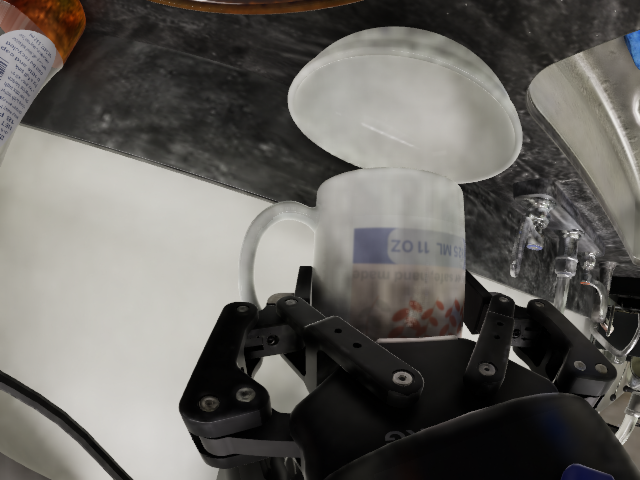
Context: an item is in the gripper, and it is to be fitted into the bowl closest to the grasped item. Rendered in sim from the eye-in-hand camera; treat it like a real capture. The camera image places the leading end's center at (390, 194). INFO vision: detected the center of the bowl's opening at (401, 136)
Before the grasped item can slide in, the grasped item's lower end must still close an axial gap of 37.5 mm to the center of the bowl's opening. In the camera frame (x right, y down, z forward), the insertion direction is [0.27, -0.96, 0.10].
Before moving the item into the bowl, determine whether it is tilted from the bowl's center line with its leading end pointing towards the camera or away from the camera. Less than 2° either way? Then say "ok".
ok

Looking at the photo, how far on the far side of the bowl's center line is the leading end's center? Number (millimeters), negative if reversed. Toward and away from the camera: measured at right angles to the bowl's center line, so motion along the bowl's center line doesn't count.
1.1

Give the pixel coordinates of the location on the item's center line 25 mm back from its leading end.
(389, 238)

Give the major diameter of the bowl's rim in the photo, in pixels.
227

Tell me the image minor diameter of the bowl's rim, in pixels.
118

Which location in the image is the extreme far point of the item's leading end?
(385, 213)

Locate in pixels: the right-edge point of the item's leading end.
(459, 197)

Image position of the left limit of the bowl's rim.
(296, 118)

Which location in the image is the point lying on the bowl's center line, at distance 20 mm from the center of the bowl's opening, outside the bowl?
(395, 166)

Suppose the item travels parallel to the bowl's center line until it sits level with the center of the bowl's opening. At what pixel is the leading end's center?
(402, 137)

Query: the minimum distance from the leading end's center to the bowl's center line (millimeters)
1.1
